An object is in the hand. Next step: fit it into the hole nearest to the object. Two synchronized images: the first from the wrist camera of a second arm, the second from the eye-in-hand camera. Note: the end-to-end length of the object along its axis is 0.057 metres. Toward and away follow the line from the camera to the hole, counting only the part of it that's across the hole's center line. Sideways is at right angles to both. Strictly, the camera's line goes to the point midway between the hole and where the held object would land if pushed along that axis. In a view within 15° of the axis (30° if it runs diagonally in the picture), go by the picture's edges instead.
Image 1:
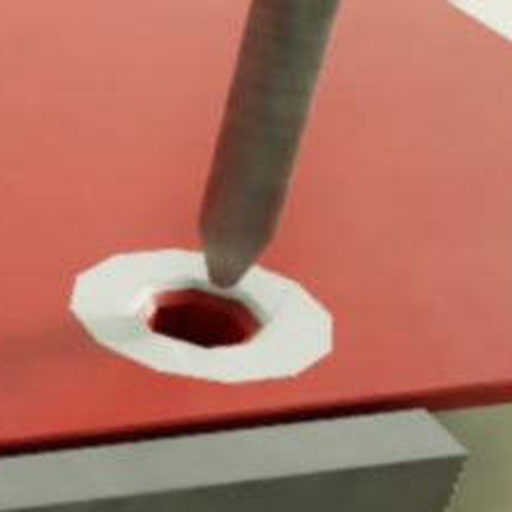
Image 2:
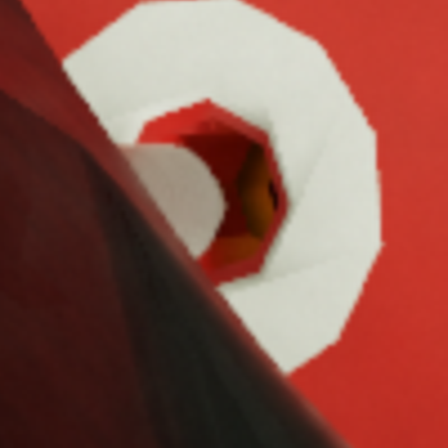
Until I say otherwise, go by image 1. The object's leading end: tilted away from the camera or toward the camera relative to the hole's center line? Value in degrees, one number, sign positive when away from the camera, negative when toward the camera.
-2
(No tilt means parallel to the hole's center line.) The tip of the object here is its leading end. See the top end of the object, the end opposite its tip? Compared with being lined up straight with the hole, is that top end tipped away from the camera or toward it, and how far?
Away from the camera, 2 degrees.
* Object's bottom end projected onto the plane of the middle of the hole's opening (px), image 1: (216, 307)
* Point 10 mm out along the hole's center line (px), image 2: (104, 202)
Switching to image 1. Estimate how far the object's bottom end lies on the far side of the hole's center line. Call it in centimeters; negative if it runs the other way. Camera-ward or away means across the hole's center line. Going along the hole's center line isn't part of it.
0.1
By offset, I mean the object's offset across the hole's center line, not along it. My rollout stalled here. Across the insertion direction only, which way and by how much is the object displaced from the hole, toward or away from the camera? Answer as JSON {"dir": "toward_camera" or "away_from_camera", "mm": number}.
{"dir": "away_from_camera", "mm": 1}
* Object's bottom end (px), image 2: (207, 204)
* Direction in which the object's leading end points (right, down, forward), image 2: [0.48, 0.11, 0.87]
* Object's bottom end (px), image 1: (222, 284)
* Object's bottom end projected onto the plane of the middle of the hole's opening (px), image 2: (224, 202)
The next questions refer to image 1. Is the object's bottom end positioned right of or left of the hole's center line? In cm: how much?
0.1 cm right
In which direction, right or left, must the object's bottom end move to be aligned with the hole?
Left
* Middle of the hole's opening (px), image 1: (200, 311)
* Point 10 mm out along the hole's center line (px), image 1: (229, 197)
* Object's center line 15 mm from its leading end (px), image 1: (269, 102)
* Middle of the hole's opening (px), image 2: (196, 195)
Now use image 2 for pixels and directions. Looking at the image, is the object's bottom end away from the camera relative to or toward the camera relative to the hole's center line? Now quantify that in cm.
0.2 cm toward
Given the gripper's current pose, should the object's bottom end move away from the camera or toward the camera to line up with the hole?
Away
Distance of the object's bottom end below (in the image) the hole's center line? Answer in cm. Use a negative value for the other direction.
0.0
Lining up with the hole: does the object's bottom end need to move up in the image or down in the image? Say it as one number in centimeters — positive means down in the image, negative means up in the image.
0.0
